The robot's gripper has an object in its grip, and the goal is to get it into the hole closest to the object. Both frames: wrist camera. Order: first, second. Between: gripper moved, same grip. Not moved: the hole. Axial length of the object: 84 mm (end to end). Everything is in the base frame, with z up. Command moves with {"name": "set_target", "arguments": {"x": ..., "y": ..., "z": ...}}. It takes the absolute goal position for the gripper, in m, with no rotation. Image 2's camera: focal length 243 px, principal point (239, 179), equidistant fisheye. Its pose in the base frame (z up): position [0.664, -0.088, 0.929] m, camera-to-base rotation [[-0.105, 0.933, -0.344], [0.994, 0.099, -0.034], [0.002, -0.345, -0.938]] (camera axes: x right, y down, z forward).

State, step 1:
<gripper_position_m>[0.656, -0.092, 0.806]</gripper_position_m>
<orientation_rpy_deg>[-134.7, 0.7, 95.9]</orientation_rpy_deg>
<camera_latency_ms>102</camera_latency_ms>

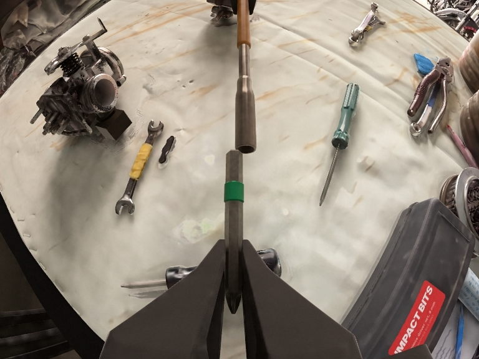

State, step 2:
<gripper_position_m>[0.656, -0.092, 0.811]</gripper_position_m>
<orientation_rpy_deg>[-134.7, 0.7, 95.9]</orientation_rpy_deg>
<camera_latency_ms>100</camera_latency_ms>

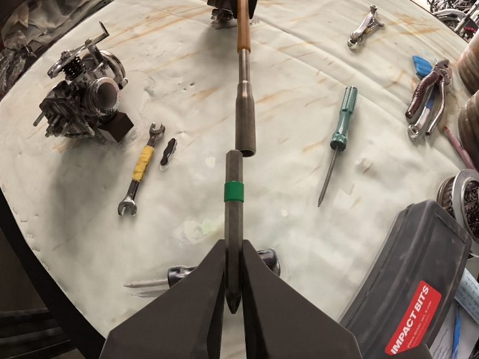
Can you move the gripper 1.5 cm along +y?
{"name": "set_target", "arguments": {"x": 0.656, "y": -0.077, "z": 0.811}}
